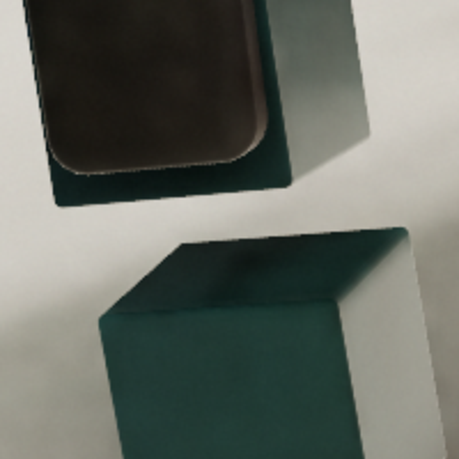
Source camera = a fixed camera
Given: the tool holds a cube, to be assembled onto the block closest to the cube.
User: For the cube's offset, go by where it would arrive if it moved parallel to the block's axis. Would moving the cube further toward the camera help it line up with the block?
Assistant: Yes
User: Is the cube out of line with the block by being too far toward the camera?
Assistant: No
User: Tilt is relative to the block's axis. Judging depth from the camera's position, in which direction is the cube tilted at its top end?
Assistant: Away from the camera's position
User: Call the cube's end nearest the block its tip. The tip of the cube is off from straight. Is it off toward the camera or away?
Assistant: toward
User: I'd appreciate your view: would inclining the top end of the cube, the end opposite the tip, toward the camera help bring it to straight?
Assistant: Yes
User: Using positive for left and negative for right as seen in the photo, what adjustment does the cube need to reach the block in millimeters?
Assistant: -2.2 mm
